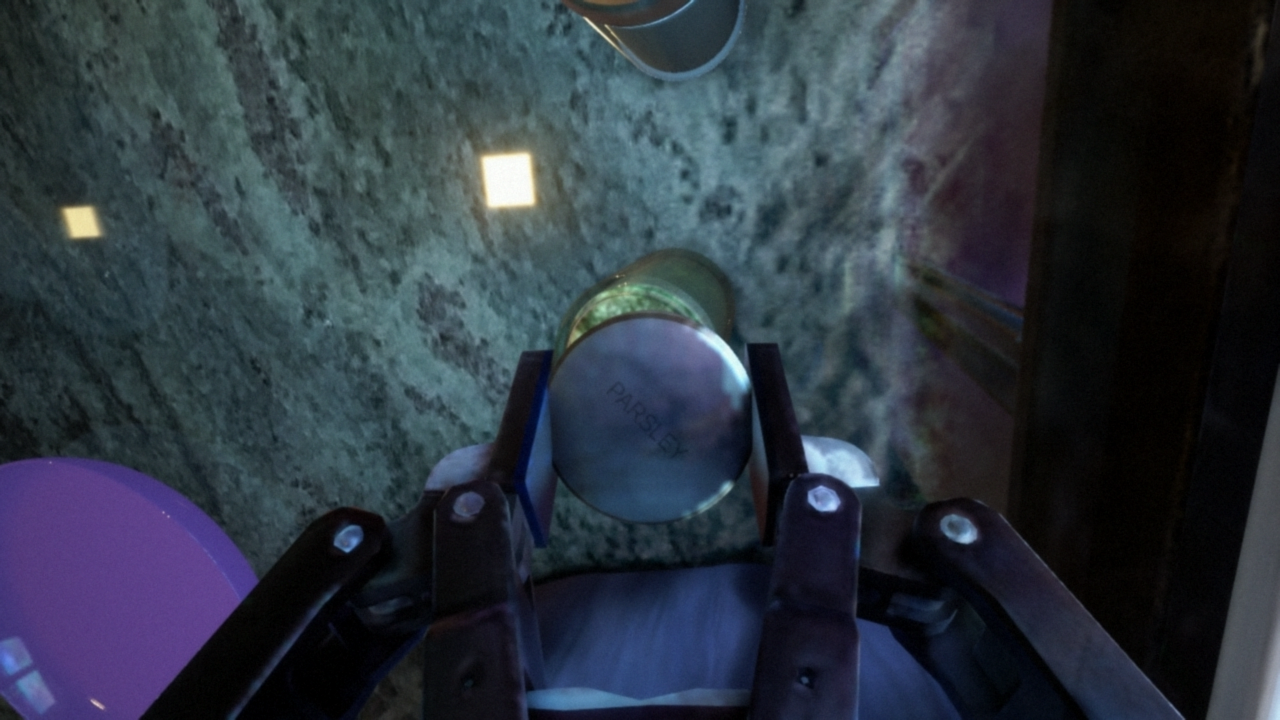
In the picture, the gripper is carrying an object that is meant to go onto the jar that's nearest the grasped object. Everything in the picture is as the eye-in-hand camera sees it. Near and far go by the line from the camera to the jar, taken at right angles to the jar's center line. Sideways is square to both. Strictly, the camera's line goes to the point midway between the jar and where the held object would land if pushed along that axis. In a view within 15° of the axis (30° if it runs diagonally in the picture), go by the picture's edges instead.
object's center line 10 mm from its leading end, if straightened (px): (641, 426)
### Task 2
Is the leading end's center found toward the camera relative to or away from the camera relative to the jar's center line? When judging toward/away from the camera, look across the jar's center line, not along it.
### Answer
away
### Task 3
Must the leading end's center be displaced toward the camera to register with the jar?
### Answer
yes
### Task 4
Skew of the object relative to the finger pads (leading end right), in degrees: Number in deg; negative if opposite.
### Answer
0
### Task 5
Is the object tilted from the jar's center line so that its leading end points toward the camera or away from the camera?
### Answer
away
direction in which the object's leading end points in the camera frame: [0.05, -0.11, 0.99]
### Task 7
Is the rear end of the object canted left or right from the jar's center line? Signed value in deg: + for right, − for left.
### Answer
2
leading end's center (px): (650, 409)
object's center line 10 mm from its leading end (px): (648, 418)
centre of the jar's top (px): (630, 367)
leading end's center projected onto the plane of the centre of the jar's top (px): (659, 391)
